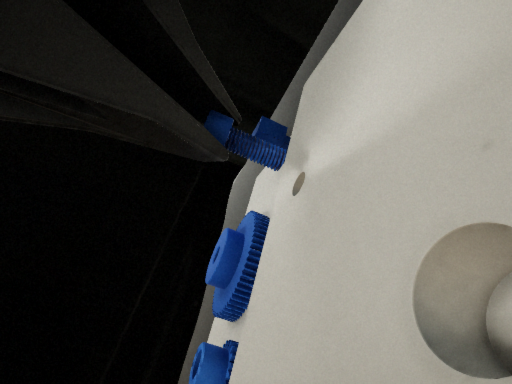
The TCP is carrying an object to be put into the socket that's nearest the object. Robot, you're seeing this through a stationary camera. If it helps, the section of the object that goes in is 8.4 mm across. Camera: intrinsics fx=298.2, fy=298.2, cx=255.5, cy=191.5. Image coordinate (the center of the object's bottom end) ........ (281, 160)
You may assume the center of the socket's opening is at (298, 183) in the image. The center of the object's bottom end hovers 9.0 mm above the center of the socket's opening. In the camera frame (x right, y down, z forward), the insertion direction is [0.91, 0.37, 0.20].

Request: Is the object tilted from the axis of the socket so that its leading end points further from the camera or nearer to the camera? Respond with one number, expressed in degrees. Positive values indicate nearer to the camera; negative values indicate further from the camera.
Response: 0
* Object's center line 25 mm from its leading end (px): (212, 132)
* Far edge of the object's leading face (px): (278, 159)
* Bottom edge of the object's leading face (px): (276, 172)
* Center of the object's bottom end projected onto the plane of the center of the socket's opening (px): (304, 170)
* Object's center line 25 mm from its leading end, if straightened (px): (213, 130)
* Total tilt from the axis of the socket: 1 deg
